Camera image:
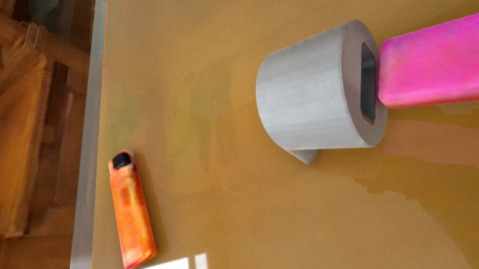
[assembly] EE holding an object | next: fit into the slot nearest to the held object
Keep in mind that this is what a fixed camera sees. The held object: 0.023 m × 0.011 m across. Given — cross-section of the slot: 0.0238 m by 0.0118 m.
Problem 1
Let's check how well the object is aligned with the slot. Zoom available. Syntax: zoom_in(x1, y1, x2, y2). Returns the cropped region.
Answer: zoom_in(299, 0, 479, 180)
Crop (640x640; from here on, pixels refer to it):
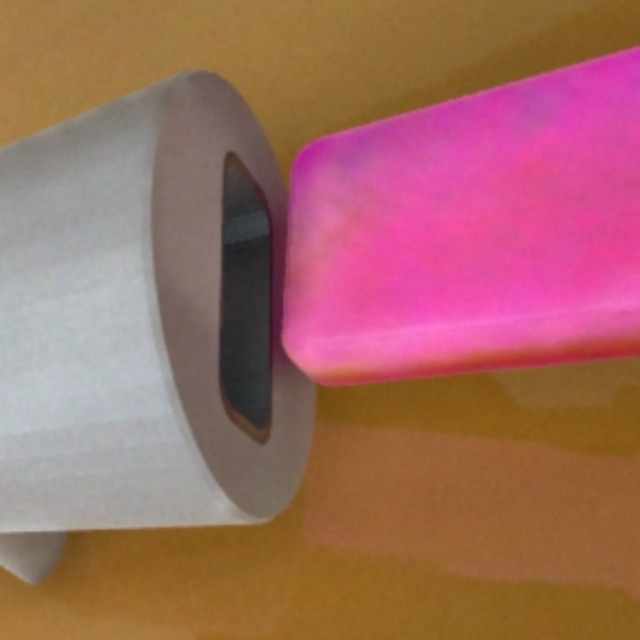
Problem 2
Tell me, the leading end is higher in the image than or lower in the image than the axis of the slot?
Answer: higher
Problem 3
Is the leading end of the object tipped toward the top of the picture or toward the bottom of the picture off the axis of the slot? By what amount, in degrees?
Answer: 2° up
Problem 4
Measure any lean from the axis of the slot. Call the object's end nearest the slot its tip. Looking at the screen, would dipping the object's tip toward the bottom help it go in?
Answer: Yes
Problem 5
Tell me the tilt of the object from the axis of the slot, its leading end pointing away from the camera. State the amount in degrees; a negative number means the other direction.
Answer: 1
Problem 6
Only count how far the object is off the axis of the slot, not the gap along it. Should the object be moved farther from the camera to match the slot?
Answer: No
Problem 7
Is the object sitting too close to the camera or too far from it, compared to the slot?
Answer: Too far
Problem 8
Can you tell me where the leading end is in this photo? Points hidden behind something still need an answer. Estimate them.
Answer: [296, 268]
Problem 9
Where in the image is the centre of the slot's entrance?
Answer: [247, 297]
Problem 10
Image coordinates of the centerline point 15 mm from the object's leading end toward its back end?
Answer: [494, 231]
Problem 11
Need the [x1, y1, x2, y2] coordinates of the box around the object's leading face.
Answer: [272, 141, 317, 392]
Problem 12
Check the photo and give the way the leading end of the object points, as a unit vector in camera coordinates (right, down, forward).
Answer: [-0.68, 0.03, 0.73]
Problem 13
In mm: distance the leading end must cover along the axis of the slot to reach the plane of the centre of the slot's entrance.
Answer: 2 mm
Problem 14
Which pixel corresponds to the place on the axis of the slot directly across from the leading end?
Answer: [271, 292]
